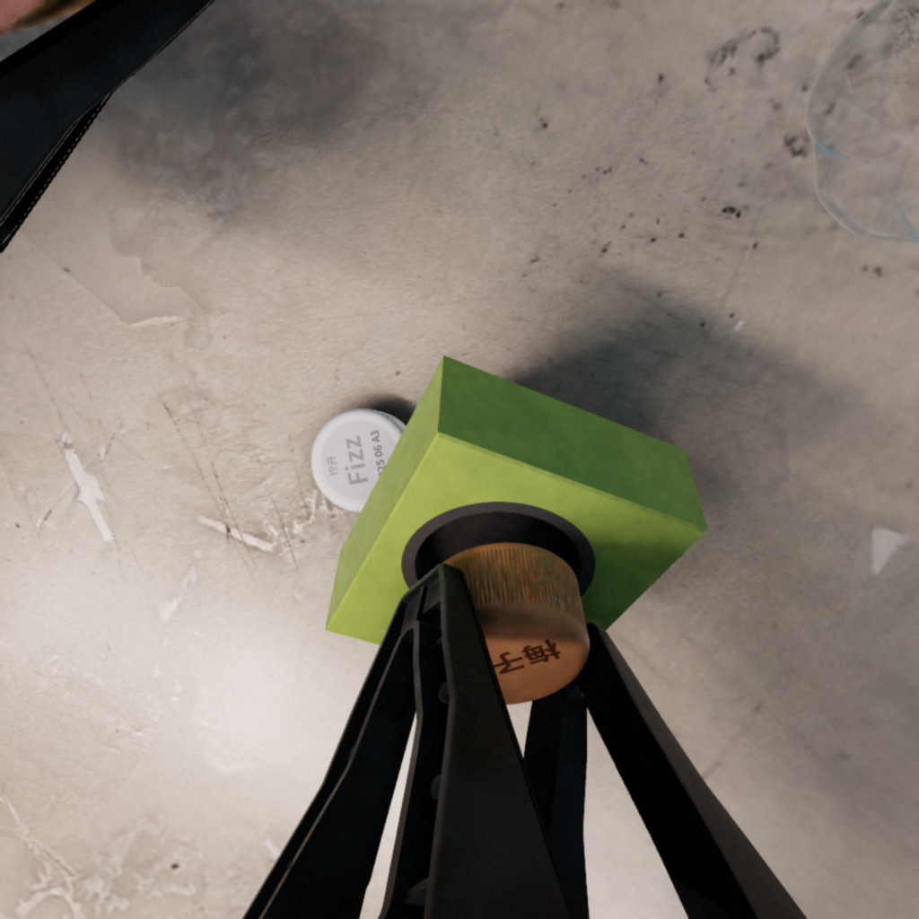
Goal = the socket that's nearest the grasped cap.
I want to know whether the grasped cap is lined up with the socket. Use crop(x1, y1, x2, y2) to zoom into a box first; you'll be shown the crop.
crop(350, 420, 630, 700)
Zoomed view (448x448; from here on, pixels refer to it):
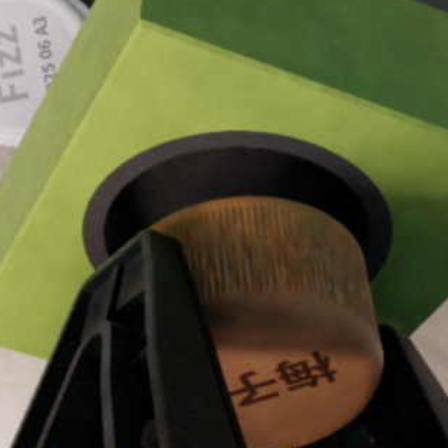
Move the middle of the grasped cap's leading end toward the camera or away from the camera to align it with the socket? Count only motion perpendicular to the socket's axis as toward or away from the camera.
toward
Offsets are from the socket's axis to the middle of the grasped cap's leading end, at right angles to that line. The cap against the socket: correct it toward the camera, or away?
toward the camera
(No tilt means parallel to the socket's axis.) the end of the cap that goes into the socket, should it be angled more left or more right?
right
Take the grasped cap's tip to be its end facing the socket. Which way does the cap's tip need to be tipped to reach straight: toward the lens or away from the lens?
Toward the lens, by 2°.
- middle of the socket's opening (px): (236, 239)
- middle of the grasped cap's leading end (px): (240, 281)
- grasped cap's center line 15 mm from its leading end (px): (252, 387)
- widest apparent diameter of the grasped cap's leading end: 250 px
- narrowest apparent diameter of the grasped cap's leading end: 161 px
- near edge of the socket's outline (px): (235, 146)
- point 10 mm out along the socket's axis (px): (237, 305)
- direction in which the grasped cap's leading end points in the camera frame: [-0.05, -0.65, 0.76]
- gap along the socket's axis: 5.9 mm
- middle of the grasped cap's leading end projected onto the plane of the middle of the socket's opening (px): (239, 242)
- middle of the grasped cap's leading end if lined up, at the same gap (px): (237, 278)
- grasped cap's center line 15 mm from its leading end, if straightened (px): (241, 390)
